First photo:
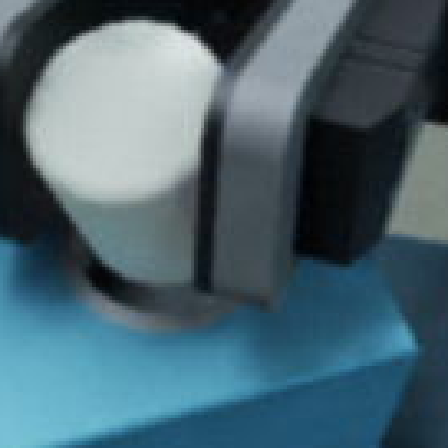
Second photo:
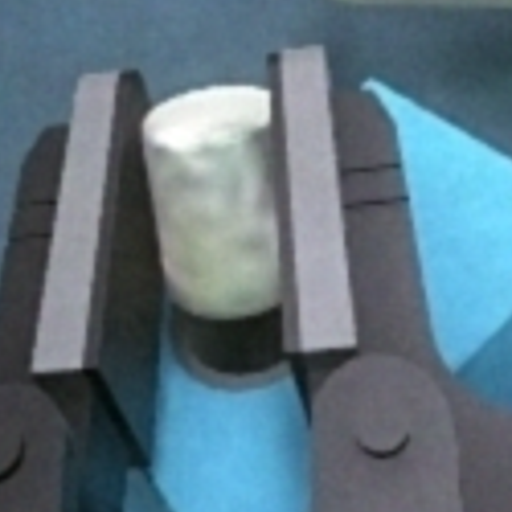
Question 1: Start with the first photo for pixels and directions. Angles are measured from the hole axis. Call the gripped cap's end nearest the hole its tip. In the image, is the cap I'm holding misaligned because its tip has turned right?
Yes
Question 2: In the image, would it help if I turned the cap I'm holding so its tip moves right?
No
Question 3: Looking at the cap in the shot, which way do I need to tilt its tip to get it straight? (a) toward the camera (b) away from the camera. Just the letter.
a
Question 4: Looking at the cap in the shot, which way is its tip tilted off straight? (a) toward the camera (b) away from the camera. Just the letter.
b
